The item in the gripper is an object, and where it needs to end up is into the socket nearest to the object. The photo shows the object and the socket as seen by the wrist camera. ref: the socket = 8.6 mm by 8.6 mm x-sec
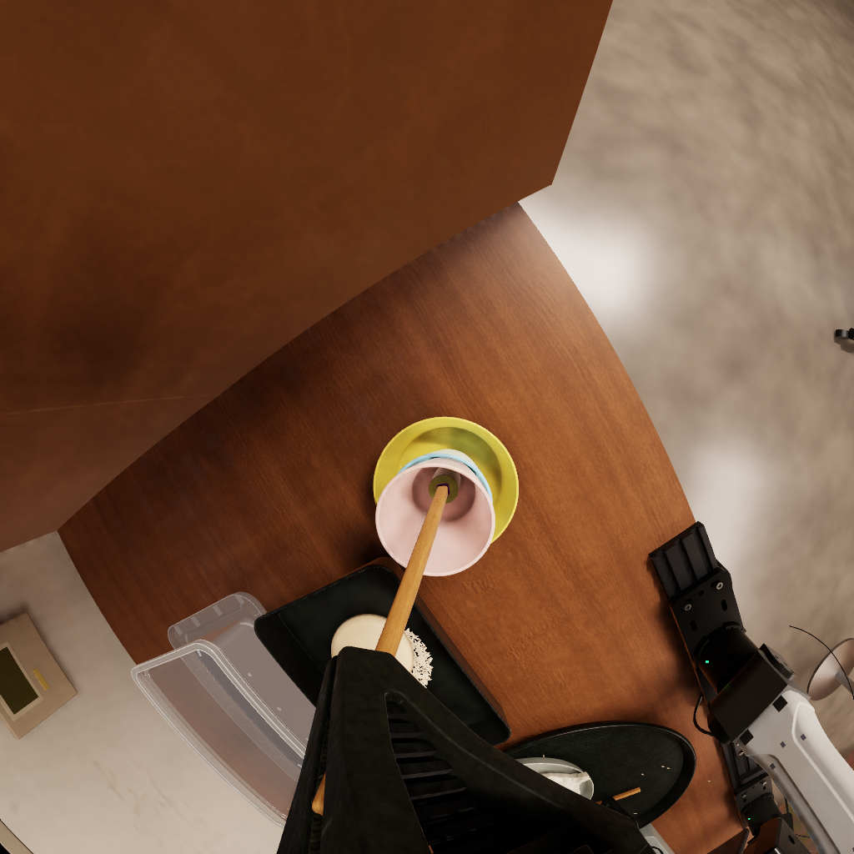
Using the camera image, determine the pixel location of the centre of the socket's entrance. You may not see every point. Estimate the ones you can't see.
[443, 489]

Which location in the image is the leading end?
[442, 490]

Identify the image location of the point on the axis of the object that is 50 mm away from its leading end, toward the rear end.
[435, 513]

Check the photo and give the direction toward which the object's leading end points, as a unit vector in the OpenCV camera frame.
[0.12, -0.11, 0.99]

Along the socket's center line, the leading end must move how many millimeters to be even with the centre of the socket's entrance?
Can't tell exactly from this far: probably 0 to 31 mm. A closer look would help.

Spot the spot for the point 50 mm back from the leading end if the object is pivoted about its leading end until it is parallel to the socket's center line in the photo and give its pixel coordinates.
[434, 513]

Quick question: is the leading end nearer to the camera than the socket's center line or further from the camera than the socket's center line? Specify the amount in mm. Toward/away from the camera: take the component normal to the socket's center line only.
Nearer, 4.8 mm

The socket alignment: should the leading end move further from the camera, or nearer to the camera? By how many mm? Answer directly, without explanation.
Further, 4.8 mm
